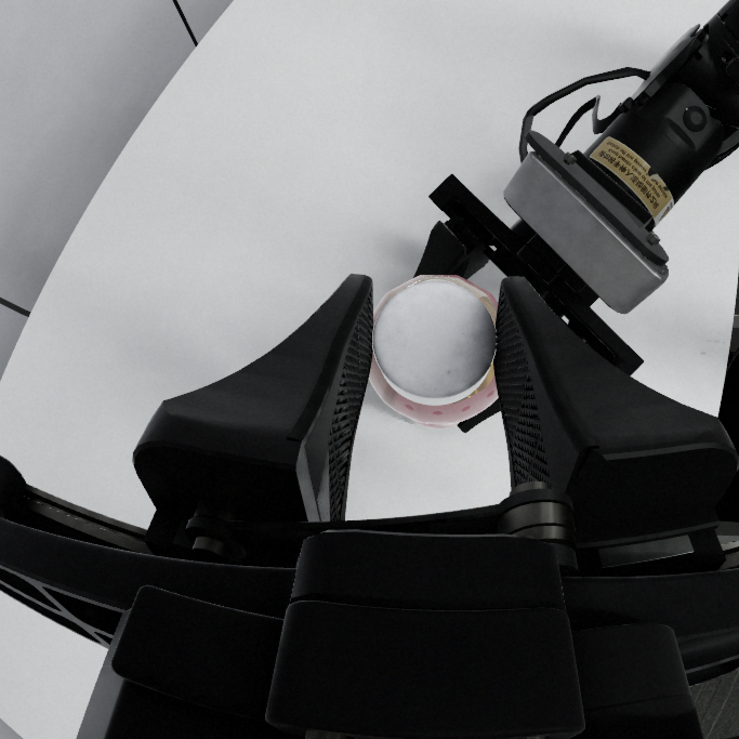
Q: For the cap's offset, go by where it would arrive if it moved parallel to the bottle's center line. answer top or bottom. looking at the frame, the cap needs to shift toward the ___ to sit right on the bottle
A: top
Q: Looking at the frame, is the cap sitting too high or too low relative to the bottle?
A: Too low
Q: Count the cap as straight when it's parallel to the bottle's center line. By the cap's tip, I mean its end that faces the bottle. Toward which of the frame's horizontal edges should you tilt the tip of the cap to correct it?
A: Toward the top edge
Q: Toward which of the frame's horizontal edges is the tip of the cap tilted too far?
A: Toward the bottom edge
